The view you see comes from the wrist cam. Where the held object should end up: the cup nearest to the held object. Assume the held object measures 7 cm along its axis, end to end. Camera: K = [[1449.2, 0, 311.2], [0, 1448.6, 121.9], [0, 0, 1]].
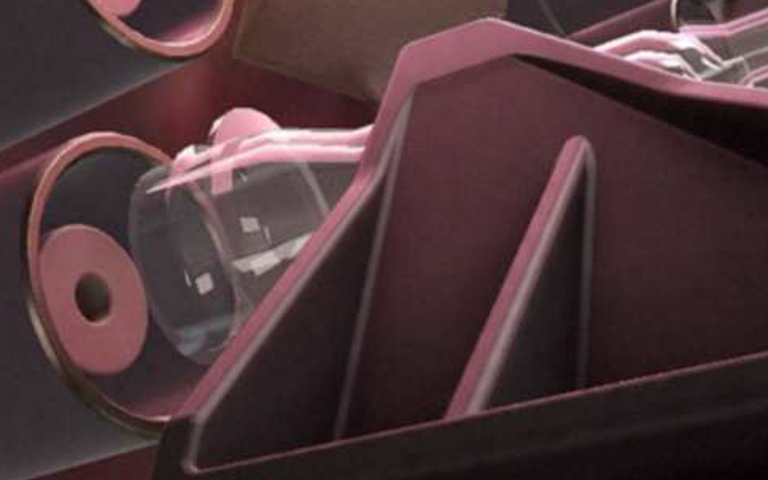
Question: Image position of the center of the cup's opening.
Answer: (145, 280)

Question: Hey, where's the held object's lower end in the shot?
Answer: (187, 265)

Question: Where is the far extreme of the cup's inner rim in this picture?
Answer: (224, 251)

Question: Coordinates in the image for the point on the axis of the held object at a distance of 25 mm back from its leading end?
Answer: (367, 202)

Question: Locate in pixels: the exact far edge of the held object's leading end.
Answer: (231, 249)

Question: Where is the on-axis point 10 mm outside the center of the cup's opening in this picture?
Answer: (205, 258)

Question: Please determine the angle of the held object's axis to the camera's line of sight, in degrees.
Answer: 61

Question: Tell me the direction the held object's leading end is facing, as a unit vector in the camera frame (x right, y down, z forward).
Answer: [-0.87, 0.33, 0.38]

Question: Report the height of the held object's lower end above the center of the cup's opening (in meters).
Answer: 0.0055

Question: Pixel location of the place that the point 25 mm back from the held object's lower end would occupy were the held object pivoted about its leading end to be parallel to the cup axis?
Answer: (349, 206)

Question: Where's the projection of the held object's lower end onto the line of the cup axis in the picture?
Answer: (177, 268)

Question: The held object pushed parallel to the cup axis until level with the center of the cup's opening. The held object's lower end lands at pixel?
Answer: (155, 277)

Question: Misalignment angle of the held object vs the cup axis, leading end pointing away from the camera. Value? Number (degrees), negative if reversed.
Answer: -10

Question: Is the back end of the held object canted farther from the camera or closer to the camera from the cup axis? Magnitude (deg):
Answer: 10 deg farther

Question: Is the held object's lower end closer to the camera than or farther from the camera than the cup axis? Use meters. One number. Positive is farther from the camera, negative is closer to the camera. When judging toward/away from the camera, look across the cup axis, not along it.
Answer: 0.0020

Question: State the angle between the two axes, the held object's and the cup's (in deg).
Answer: 10
